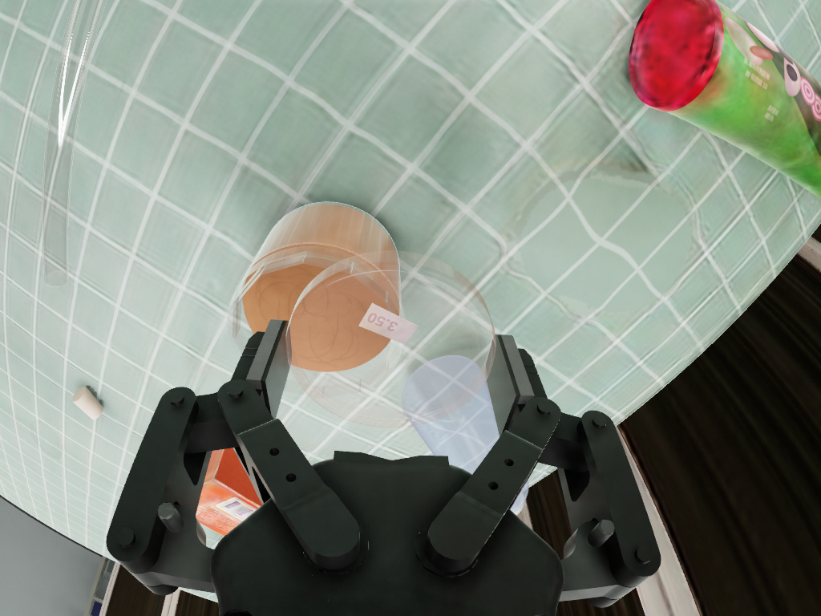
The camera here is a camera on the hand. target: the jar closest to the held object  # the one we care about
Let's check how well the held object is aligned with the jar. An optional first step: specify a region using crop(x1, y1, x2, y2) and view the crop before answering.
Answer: crop(130, 50, 620, 540)
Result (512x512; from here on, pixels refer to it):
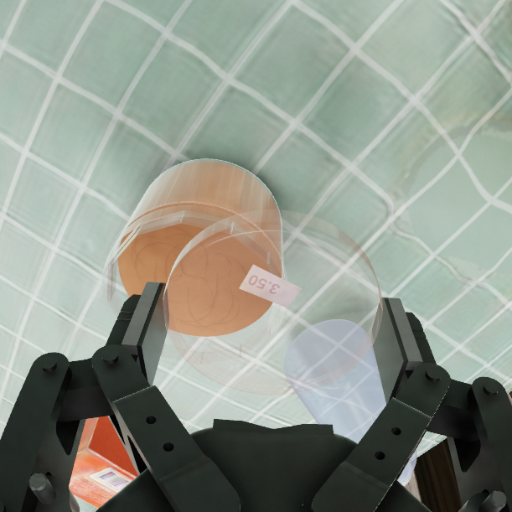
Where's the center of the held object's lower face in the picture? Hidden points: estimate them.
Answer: [272, 306]
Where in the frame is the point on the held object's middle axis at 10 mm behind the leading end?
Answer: [272, 323]
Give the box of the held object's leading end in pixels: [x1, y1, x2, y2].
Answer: [167, 209, 378, 378]
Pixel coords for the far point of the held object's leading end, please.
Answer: [259, 377]
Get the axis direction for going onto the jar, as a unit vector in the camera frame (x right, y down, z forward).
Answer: [-0.04, -0.55, 0.83]
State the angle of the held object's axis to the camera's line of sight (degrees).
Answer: 38°
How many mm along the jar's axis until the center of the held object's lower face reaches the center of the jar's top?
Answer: 8.9 mm
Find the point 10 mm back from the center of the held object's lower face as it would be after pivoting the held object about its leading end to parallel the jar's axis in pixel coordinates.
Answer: [272, 323]
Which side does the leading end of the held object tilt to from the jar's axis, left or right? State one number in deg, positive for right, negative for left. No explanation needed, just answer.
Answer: +1
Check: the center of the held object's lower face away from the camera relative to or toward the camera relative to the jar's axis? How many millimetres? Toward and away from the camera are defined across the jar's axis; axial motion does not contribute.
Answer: Toward, 9.5 mm
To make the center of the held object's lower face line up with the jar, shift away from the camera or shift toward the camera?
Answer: Away
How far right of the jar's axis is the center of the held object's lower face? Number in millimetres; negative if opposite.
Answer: +32.5
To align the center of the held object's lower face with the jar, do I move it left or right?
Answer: Left
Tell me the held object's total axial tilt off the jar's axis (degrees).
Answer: 1°
